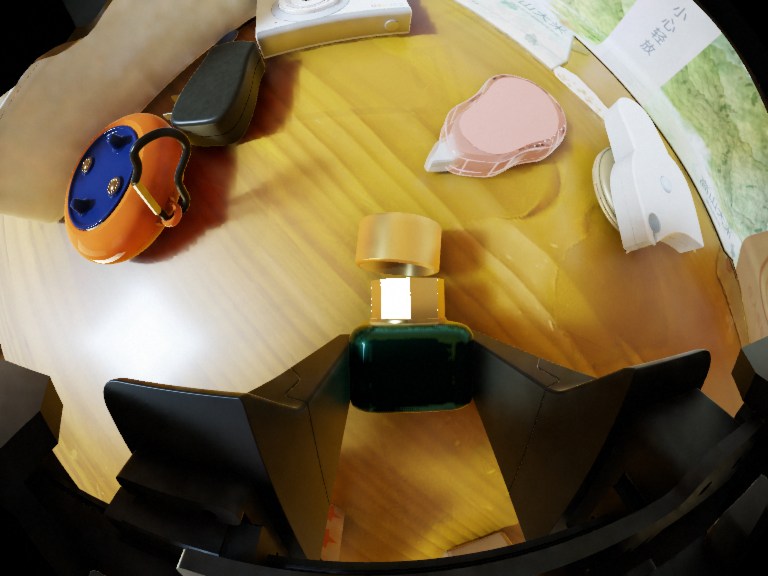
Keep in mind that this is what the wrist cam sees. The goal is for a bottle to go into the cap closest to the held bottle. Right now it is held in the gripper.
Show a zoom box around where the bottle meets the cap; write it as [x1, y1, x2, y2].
[290, 200, 530, 440]
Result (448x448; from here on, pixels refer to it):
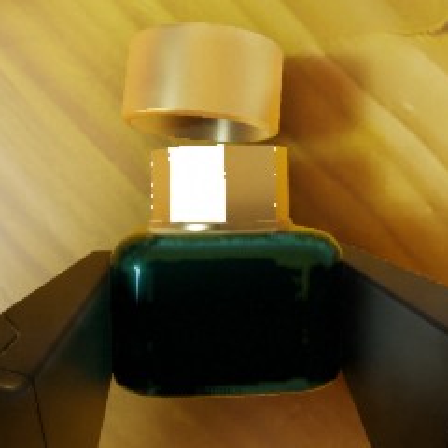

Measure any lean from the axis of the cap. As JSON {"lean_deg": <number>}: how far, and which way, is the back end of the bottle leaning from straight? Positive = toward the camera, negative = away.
{"lean_deg": -3}

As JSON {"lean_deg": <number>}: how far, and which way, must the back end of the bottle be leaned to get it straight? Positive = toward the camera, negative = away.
{"lean_deg": 3}

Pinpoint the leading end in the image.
(219, 147)

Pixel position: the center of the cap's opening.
(199, 129)

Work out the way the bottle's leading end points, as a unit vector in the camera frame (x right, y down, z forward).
[-0.01, -1.00, 0.06]

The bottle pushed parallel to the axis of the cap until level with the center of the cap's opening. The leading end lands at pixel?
(221, 128)
